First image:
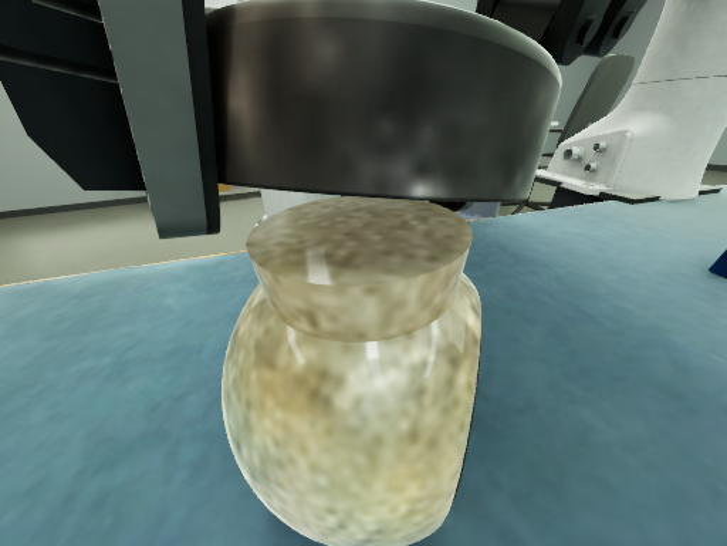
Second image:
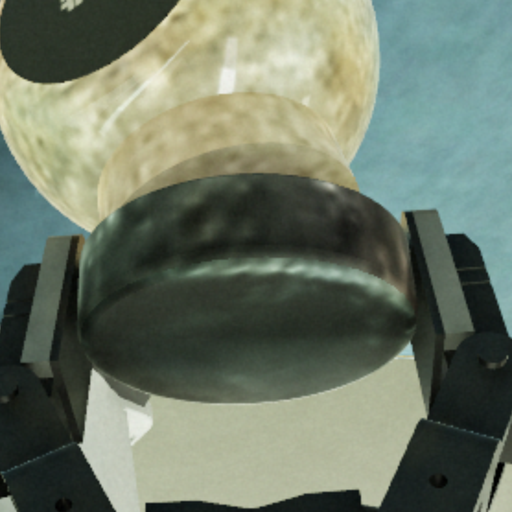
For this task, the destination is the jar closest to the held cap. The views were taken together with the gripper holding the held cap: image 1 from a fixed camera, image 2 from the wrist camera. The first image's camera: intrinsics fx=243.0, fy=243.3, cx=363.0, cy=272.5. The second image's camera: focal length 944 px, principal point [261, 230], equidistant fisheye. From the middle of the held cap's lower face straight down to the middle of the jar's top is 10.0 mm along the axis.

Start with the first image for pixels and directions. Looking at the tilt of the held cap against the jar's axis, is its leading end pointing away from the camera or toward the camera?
toward
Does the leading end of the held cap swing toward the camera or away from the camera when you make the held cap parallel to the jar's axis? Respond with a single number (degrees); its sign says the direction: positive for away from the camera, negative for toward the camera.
10
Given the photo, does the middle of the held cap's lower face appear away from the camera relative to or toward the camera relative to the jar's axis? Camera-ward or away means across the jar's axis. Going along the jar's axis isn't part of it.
toward
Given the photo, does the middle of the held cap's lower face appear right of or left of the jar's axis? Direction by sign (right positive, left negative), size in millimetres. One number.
1.5
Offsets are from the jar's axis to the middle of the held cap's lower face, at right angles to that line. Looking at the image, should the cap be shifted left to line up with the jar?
Yes
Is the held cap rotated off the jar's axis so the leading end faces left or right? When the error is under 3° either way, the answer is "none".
left
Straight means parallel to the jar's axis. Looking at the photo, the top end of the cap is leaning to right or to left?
right
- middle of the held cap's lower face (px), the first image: [363, 184]
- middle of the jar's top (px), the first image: [358, 223]
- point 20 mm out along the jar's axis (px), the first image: [354, 134]
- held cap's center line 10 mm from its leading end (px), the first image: [366, 134]
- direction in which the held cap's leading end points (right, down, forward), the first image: [-0.06, 0.92, 0.38]
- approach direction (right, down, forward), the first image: [0.04, 0.84, 0.54]
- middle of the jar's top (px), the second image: [234, 234]
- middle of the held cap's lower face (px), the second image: [244, 268]
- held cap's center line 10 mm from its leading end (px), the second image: [247, 313]
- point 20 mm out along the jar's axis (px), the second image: [258, 315]
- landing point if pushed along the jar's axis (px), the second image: [233, 228]
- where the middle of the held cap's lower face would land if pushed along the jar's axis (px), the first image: [364, 225]
